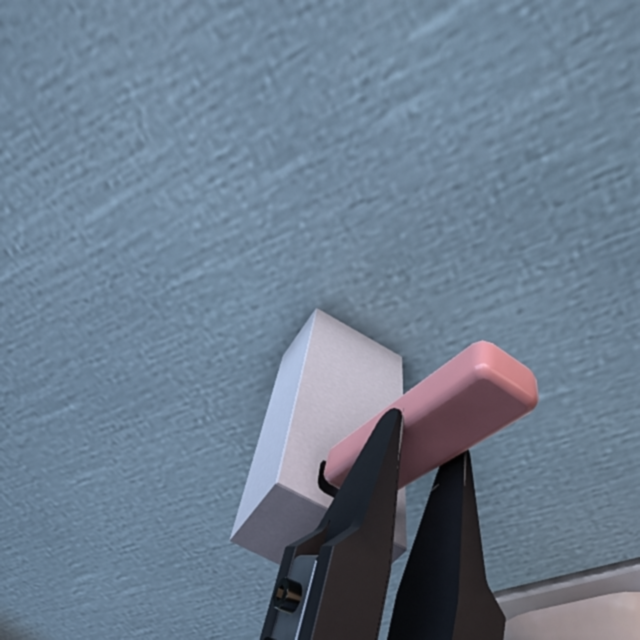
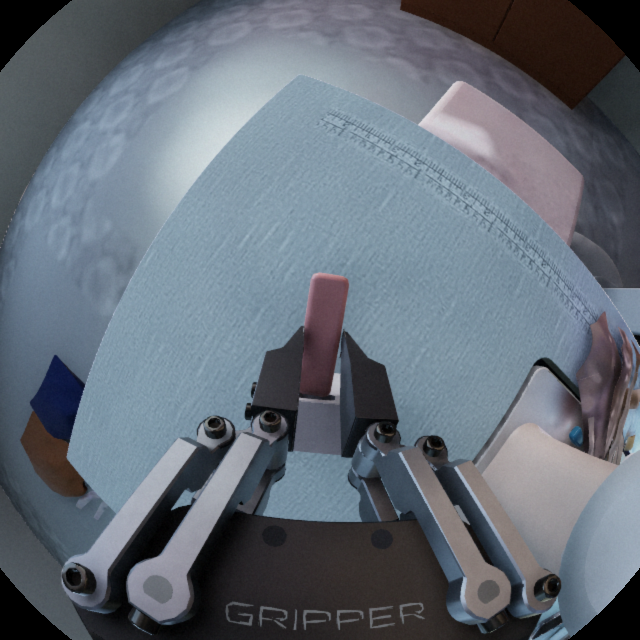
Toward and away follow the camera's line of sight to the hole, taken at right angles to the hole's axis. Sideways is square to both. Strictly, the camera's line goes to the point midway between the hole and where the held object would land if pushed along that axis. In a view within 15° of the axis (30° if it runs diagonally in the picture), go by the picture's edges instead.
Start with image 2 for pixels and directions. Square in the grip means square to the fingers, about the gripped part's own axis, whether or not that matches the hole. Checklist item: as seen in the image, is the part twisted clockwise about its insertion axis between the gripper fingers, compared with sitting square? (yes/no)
Yes
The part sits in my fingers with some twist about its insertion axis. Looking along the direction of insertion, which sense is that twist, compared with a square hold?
Clockwise
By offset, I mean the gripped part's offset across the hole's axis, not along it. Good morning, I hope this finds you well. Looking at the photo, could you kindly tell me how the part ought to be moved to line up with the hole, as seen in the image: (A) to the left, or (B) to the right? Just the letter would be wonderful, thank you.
B
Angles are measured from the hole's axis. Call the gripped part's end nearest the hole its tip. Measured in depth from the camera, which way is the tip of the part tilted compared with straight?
Away from the camera
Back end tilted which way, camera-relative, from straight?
Toward the camera.
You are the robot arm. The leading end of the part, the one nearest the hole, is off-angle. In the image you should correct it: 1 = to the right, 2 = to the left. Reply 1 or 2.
1
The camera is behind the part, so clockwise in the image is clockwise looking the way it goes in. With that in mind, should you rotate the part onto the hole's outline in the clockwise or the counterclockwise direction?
Rotate it in the clockwise direction.
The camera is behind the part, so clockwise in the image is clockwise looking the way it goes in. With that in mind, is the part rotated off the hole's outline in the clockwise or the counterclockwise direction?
It's rotated off in the counterclockwise direction.
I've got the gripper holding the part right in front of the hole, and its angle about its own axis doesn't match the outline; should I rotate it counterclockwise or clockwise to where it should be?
Rotate it 2° clockwise.
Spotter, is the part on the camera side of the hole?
No
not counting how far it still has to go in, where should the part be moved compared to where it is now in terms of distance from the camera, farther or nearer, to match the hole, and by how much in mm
nearer, 0.8 mm
